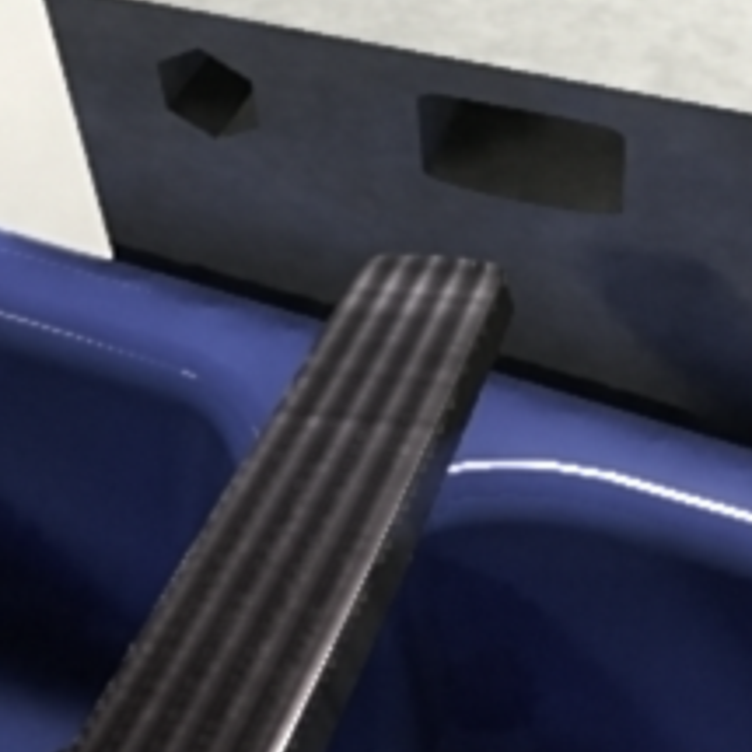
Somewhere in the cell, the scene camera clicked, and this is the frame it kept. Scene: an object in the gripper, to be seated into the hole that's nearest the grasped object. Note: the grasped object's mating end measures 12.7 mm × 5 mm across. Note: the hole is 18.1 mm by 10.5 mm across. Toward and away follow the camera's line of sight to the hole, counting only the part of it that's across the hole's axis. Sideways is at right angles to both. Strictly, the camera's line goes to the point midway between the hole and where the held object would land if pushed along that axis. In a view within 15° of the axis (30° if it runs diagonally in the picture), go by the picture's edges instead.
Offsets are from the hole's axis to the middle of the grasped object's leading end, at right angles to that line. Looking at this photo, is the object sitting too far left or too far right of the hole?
It's sitting too far left.
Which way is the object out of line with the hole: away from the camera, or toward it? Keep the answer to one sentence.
It is out of line toward the camera.
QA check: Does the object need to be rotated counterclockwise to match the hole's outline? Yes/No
No
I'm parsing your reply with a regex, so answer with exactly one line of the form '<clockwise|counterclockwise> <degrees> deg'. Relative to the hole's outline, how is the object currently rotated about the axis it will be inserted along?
counterclockwise 11 deg
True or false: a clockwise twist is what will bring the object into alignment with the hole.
True
